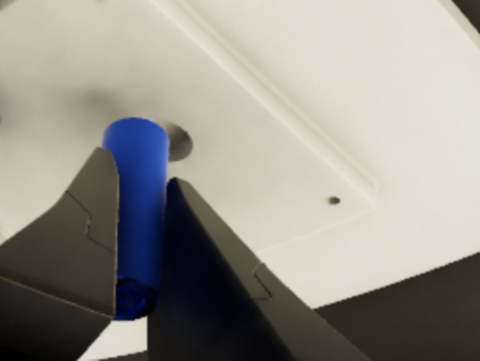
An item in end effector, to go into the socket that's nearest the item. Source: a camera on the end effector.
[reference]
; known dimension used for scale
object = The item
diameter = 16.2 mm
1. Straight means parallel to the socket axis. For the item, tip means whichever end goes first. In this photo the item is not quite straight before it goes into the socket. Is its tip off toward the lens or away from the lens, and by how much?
Away from the lens, 8.3°
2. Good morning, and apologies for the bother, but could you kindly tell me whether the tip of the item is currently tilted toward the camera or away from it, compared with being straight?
Away
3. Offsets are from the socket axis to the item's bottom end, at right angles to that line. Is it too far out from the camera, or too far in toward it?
Too far in toward the camera, 12.0 mm.
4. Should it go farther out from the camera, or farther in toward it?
Farther out from the camera, 12.0 mm.
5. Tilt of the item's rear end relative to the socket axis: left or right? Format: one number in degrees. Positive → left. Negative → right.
-7.6
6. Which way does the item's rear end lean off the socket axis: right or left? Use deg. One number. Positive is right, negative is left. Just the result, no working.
7.6
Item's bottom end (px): (135, 140)
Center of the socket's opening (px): (160, 141)
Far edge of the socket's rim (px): (154, 160)
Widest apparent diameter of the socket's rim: 66 px
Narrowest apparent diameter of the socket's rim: 41 px
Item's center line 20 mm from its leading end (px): (129, 200)
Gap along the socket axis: 11.5 mm
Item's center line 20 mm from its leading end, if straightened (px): (115, 204)
